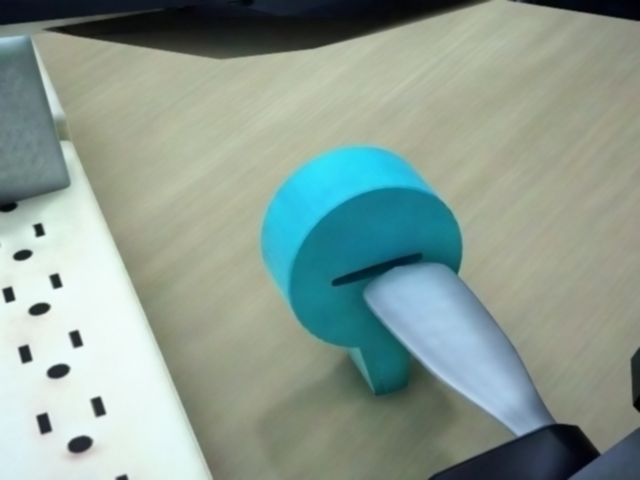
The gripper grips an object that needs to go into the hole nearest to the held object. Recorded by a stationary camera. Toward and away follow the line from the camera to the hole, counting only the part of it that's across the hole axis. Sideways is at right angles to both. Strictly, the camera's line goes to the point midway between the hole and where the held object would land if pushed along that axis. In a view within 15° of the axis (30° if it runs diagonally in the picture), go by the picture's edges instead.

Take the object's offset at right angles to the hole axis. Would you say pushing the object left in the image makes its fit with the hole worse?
No
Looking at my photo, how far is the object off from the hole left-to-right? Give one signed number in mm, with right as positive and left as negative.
+4 mm
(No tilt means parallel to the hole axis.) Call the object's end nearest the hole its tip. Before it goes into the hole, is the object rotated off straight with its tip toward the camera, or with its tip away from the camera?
It's rotated with its tip toward the camera.
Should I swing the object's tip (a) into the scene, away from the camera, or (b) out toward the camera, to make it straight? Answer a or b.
a
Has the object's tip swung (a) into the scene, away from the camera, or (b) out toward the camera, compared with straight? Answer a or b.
b
